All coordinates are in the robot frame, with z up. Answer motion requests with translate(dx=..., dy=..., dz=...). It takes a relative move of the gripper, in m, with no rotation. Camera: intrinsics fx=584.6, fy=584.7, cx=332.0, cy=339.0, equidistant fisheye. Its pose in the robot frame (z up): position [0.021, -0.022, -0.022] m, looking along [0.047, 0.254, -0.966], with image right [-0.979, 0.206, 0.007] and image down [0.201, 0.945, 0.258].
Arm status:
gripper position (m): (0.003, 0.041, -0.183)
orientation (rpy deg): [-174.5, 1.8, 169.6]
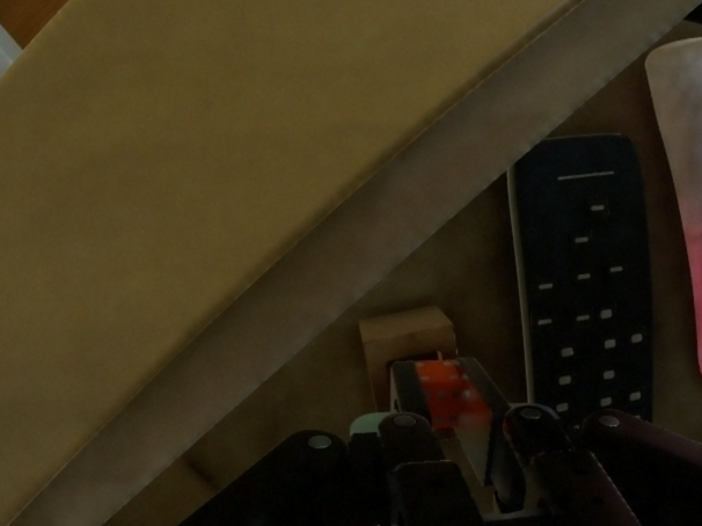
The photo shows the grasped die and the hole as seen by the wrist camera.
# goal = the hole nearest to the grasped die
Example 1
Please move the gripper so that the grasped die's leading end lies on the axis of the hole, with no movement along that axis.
translate(dx=0.003, dy=0.001, dz=0.000)

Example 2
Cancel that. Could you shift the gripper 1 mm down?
translate(dx=0.000, dy=0.000, dz=-0.001)
